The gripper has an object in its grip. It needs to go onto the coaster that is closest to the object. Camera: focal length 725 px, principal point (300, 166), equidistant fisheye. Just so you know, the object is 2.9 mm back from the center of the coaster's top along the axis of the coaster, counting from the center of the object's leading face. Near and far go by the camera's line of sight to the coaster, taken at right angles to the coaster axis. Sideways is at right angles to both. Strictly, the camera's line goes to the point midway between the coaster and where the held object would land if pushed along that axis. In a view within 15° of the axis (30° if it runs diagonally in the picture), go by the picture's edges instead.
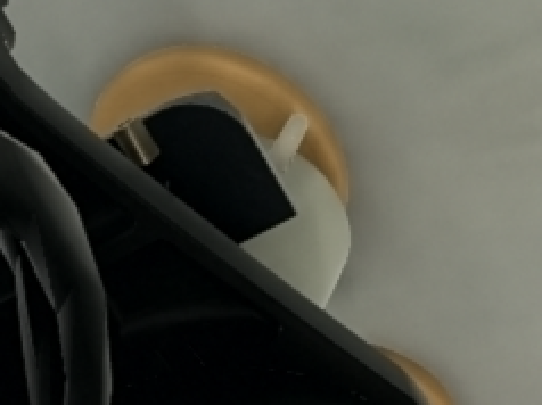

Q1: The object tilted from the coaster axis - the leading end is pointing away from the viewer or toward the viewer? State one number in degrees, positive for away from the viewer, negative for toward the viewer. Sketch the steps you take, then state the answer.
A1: Leading end at (248, 221)
10 mm back along its center line: (234, 243)
If it were straight, that would be at (234, 244)
The difference has a component of 0.8 px toward the viewer
At about 2.8 px/mm, that's 0.8 / 2.8 = 0.3 mm
Its back end leans asin(0.3 / 10) = 2° that way, so its leading end points away from the viewer
So: +2
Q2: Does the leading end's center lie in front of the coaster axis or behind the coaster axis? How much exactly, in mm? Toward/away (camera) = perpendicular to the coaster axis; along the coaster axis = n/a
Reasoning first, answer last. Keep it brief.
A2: Leading end at (248, 221), coaster at (207, 182)
Gap along the axis ≈ 2.9 mm
Pushed straight on, it lands at (251, 214)
Its miss has a component of 3.8 px away from the viewer
Scale that way ≈ 2.8 px/mm
Offset = 3.8 / 2.8 = 1.4 mm
So: behind, 1.4 mm
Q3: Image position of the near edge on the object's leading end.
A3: (296, 148)
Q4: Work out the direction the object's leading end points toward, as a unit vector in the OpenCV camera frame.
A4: [0.28, -0.51, 0.82]
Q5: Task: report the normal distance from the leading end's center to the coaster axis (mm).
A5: 14.6 mm
